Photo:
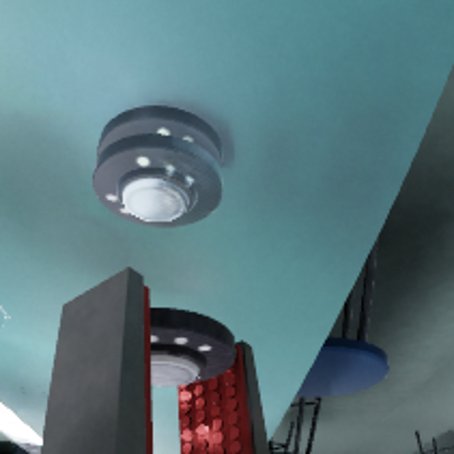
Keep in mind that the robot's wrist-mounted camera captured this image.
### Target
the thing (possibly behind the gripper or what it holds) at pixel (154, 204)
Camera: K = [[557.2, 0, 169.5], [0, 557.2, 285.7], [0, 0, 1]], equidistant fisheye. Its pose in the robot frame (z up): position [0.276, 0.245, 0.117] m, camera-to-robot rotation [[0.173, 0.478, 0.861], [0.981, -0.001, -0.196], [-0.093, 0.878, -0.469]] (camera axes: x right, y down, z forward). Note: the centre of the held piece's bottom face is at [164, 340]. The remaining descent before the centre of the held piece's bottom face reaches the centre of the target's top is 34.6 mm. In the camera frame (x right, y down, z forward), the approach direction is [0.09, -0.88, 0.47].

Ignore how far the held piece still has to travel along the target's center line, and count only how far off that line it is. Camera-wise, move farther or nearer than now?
Nearer
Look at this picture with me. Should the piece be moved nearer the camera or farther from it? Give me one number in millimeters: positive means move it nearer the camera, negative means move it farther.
+10.2 mm
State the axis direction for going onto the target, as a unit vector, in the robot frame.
[0.00, 0.00, -1.00]
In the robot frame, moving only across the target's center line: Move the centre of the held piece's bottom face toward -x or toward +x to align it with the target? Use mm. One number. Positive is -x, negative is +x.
+11.6
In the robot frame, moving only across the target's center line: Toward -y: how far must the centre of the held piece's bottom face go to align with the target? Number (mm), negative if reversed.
+4.0
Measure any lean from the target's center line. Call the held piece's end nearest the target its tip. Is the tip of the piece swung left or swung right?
It's swung left.
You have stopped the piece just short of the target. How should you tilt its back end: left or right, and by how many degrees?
Left, 2°
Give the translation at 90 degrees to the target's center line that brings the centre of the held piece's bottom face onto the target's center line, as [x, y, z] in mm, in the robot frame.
[-11.6, -4.0, 0.0]
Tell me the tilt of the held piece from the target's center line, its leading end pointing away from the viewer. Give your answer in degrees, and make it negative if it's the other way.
+3
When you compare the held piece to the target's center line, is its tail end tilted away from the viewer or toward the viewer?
toward
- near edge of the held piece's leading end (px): [170, 307]
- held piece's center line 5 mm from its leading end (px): [163, 358]
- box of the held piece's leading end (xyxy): [94, 306, 234, 366]
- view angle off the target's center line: 54°
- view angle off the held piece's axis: 65°
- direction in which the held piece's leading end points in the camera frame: [0.05, -0.86, 0.51]
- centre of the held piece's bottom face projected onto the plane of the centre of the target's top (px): [176, 228]
